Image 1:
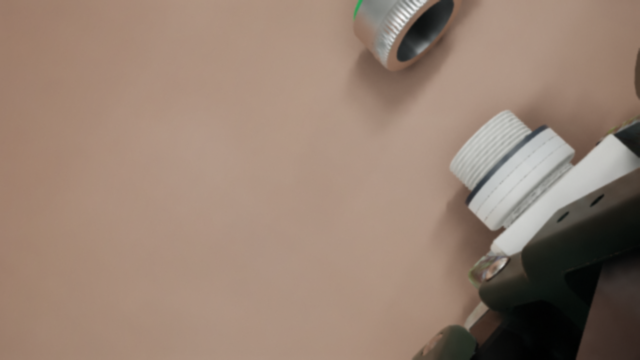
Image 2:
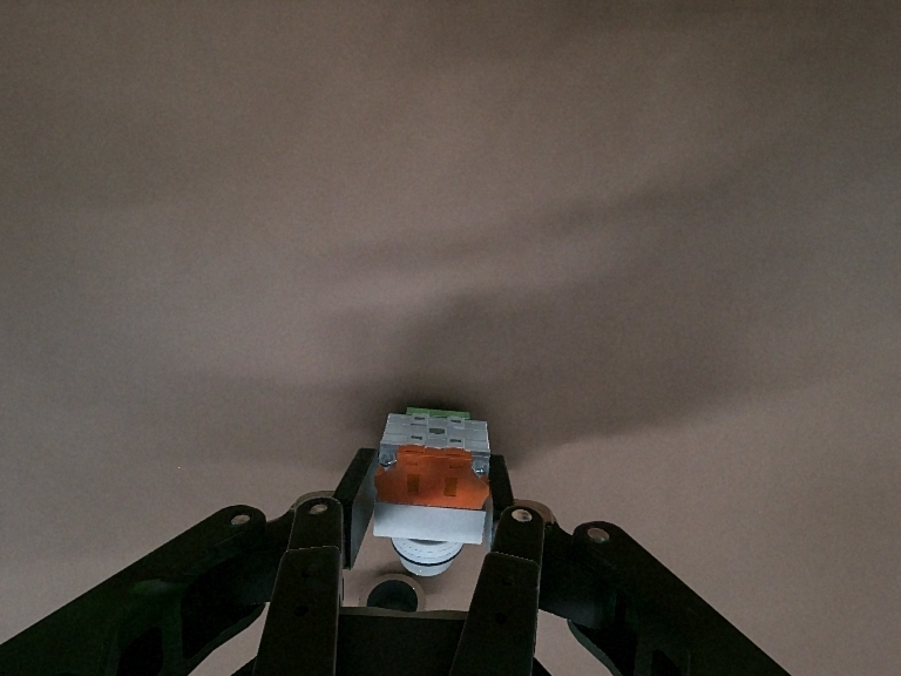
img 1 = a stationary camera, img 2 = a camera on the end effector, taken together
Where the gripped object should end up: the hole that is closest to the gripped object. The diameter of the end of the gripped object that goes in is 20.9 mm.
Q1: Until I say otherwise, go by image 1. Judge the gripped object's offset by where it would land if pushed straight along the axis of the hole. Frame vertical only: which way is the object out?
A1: Toward the bottom
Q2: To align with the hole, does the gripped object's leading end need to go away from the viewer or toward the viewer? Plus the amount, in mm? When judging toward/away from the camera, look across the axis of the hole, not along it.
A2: 6 mm away
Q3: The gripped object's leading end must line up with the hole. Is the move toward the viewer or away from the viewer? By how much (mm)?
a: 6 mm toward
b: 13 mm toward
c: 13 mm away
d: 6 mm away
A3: d
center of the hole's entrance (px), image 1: (425, 30)
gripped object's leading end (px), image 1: (478, 140)
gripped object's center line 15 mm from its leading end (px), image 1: (522, 182)
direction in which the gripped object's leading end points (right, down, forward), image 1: [-0.65, -0.70, 0.29]
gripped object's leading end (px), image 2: (426, 552)
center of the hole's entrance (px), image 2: (392, 602)
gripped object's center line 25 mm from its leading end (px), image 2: (430, 501)
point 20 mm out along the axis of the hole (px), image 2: (393, 567)
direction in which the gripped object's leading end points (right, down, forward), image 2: [-0.08, 0.93, 0.36]
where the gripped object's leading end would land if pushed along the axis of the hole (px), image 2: (422, 611)
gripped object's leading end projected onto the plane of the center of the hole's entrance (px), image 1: (390, 57)
